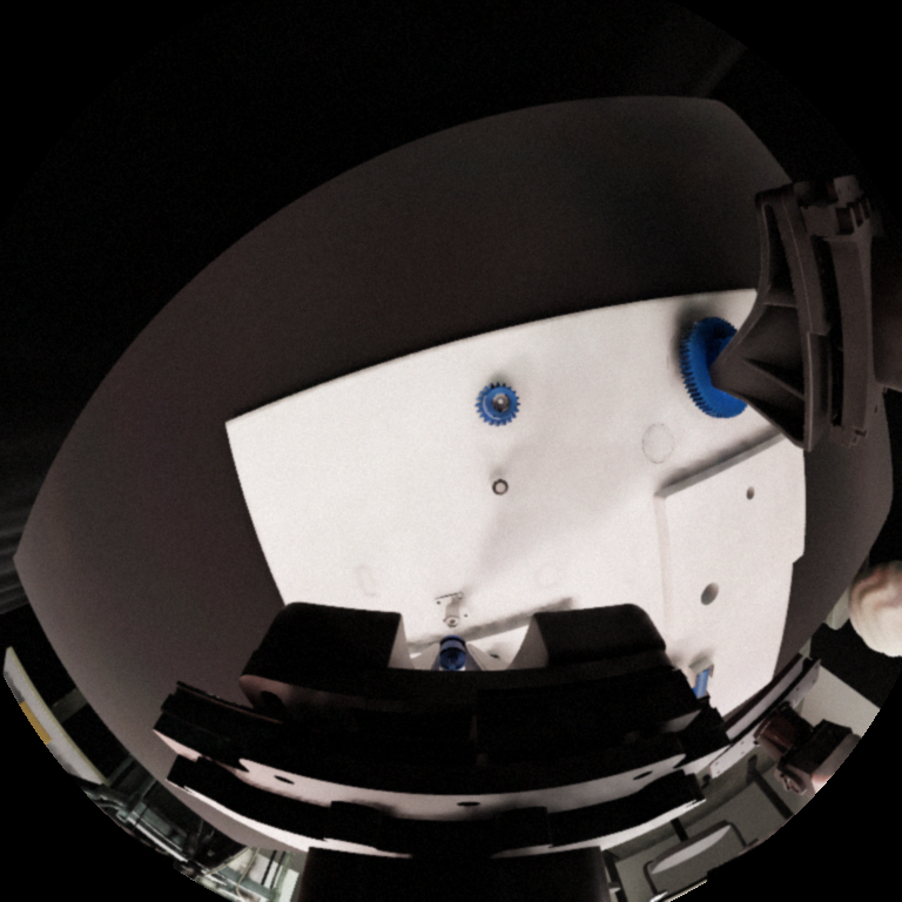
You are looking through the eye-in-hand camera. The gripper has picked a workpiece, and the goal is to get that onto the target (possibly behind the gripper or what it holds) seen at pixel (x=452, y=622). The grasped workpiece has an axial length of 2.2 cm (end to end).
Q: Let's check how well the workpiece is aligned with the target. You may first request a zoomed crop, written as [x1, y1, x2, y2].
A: [400, 580, 520, 700]
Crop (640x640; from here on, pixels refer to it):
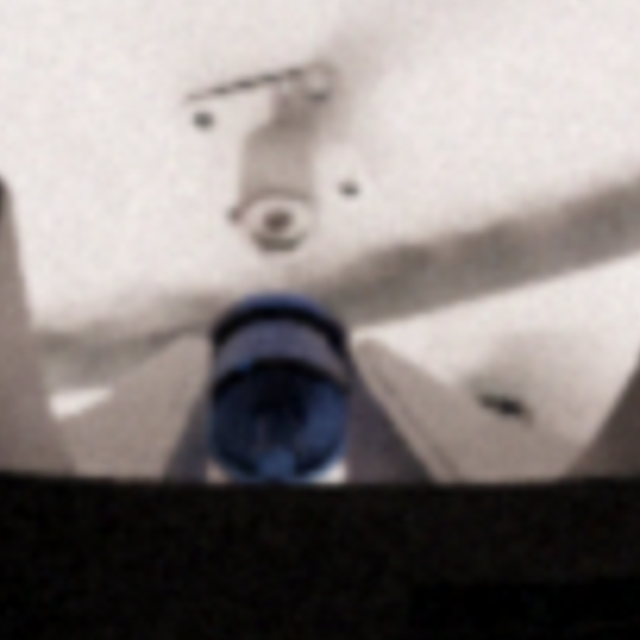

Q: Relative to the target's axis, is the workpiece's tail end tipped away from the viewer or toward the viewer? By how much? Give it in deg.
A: 11.9 degrees toward

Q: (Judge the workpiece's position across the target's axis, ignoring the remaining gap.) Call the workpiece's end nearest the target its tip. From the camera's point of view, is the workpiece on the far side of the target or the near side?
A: The far side

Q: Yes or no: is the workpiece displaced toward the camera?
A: No

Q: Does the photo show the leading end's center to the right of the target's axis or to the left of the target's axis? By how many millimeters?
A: 1 mm left
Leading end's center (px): [276, 358]
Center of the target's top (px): [278, 227]
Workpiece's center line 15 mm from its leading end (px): [277, 427]
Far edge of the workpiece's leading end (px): [277, 426]
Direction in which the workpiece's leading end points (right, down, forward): [-0.01, 0.15, 0.99]
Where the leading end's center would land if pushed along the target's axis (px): [273, 257]
